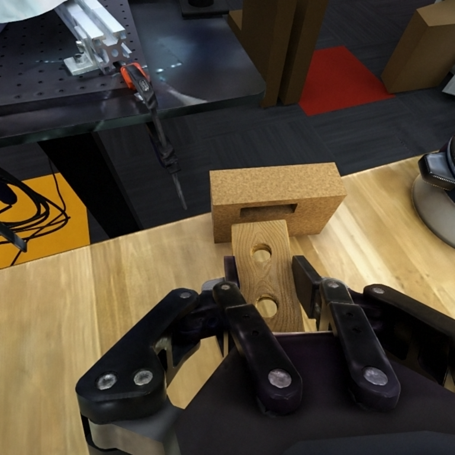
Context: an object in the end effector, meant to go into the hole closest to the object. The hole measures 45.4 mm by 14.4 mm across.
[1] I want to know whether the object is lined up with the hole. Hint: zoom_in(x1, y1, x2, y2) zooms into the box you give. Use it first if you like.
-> zoom_in(160, 160, 340, 340)
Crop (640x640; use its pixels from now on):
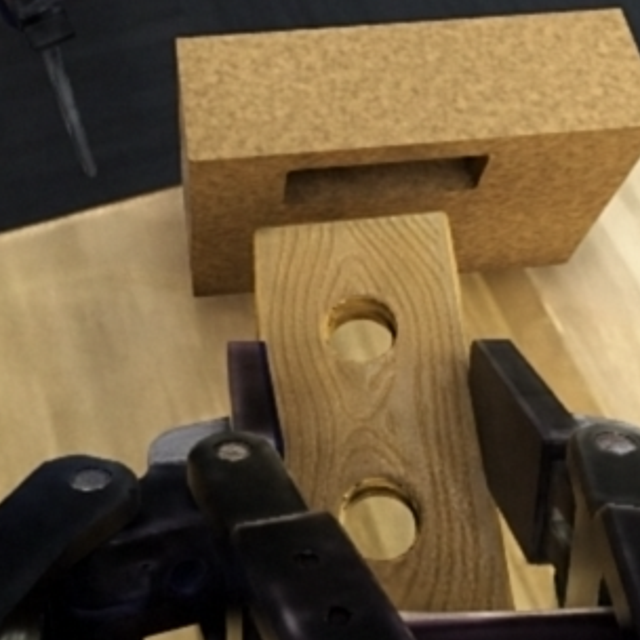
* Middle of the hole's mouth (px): (384, 180)
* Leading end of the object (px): (349, 228)
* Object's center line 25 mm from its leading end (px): (360, 334)
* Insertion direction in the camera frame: [-0.11, -0.87, 0.49]
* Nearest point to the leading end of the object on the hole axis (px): (397, 236)
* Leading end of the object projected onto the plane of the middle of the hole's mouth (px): (337, 171)
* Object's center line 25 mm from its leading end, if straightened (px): (371, 337)

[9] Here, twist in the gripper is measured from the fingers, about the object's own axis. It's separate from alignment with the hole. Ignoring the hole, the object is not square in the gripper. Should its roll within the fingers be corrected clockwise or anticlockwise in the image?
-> Clockwise

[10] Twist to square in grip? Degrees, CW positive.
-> +9°

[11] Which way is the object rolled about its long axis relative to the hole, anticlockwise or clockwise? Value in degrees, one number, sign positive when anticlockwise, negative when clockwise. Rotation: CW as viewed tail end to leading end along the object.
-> 9

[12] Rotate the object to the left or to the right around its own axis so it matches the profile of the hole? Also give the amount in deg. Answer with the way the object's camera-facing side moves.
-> 9° right

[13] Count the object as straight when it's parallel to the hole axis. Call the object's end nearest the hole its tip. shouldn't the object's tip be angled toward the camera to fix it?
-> yes

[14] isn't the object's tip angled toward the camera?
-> no

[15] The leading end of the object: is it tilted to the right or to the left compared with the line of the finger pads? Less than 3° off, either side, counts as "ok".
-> ok

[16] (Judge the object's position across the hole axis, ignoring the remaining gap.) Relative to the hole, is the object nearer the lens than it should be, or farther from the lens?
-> Nearer

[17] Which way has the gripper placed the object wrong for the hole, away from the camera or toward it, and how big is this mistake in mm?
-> Toward the camera, 8.0 mm.

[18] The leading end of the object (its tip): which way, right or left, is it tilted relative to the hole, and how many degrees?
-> Right, 4°

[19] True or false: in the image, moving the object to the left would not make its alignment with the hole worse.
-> False

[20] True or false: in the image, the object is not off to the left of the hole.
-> False
